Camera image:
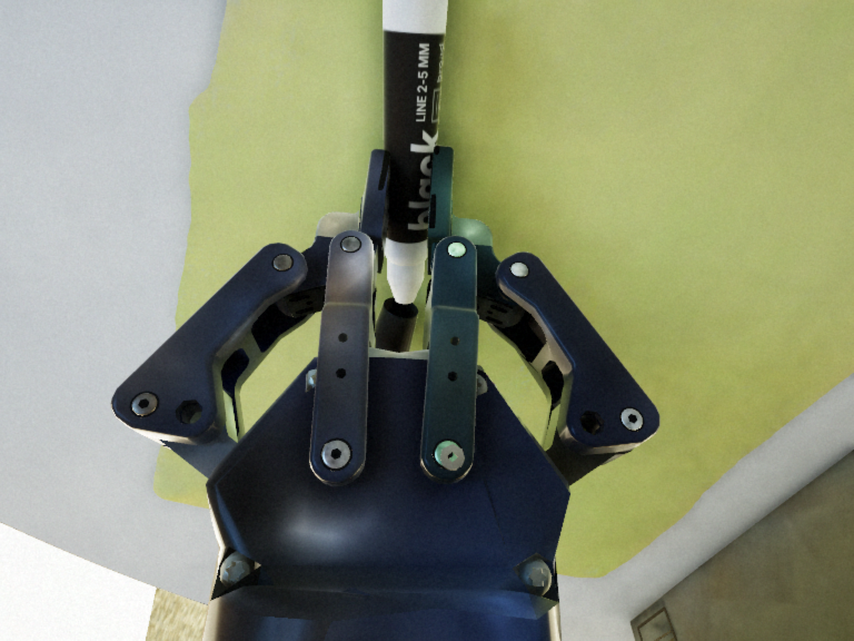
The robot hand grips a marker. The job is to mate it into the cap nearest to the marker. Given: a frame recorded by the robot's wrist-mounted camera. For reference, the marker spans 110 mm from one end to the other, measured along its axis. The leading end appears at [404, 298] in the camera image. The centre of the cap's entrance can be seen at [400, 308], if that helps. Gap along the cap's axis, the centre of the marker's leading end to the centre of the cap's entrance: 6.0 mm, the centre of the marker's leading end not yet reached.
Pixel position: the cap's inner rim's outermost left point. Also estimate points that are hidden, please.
[383, 302]
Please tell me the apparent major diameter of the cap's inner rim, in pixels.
35 px
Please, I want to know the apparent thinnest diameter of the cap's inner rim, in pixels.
19 px
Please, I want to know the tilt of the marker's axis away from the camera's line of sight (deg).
58°
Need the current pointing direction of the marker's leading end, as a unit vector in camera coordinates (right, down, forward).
[-0.06, 0.82, 0.57]
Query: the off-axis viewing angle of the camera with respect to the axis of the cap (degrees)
58°
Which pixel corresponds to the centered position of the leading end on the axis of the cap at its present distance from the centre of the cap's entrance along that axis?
[404, 295]
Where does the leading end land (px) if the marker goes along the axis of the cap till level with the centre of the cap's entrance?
[400, 310]
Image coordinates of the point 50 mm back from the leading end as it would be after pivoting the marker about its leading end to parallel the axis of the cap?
[441, 179]
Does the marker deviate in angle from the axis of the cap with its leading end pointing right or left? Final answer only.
Right
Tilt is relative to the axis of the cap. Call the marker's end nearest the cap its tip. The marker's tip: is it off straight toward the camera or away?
Away, by 3°.
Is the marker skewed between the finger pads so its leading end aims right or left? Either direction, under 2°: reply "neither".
neither
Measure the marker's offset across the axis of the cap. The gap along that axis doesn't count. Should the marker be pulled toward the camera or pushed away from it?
pushed
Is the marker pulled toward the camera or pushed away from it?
pulled
